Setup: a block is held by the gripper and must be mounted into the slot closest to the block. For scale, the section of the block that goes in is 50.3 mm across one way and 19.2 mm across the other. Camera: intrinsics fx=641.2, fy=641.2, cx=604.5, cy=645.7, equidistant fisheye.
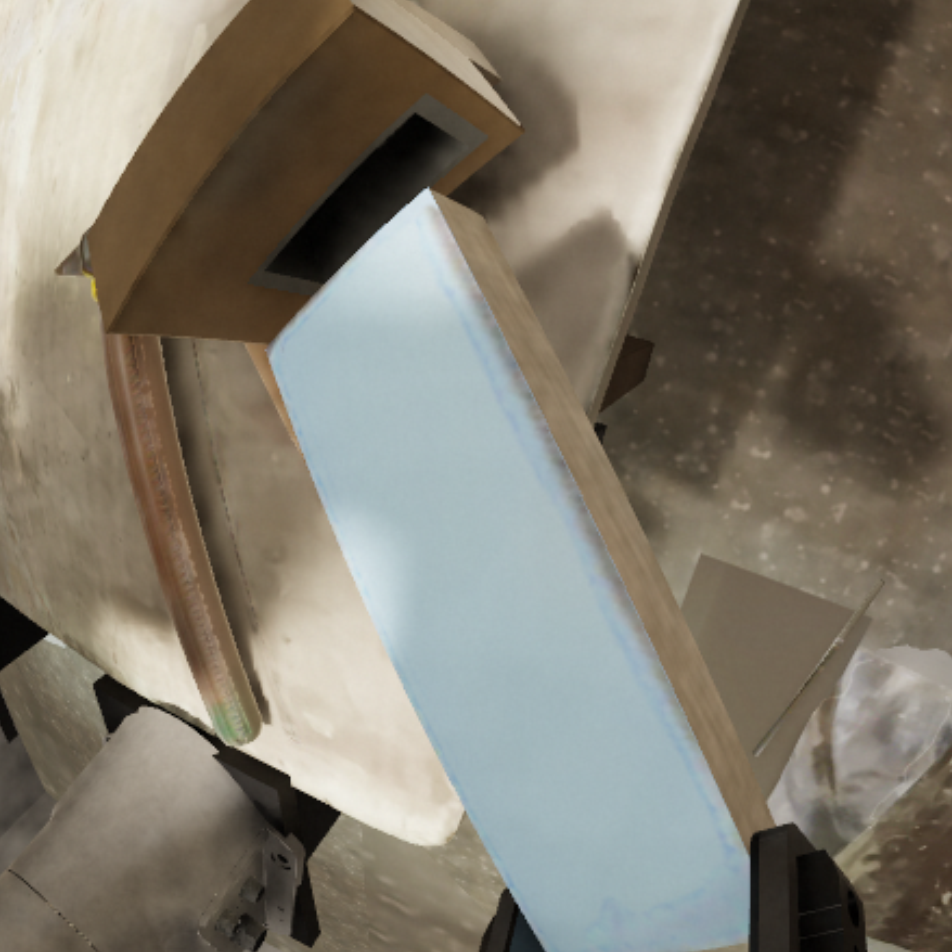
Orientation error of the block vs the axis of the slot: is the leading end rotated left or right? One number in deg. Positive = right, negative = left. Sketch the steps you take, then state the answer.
Leading end at (369, 280)
50 mm back along its center line: (459, 485)
If it were straight, that would be at (471, 478)
The difference has a component of 13.6 px left
At about 5.43 px/mm, that's 13.6 / 5.43 = 2.5 mm
Its rear end leans asin(2.5 / 50) = 3° that way, so its leading end points right
So: 3
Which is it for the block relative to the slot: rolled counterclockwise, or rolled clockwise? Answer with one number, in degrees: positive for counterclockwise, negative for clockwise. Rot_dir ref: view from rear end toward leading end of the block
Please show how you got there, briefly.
Across its leading end, its midline runs from (298, 352) to (458, 203)
Matched to the slot, that would run from (296, 351) to (459, 203)
So it's rolled about 1° counterclockwise
So: 1
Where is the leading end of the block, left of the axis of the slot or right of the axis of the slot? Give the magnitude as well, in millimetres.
Left, 6.7 mm
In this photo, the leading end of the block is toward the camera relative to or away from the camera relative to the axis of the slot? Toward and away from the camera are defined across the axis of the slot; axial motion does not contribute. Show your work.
Leading end at (369, 280), slot at (364, 206)
Gap along the axis ≈ 32.4 mm
Pushed straight in, it lands at (322, 187)
Its miss has a component of 36.1 px toward the camera
Scale that way ≈ 2.62 px/mm
Offset = 36.1 / 2.62 = 13.8 mm
So: Toward
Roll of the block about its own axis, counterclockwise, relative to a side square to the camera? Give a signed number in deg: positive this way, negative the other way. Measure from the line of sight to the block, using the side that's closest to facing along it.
33
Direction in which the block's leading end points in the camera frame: [-0.43, -0.90, -0.06]
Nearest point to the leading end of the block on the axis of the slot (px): (412, 295)
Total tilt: 3°
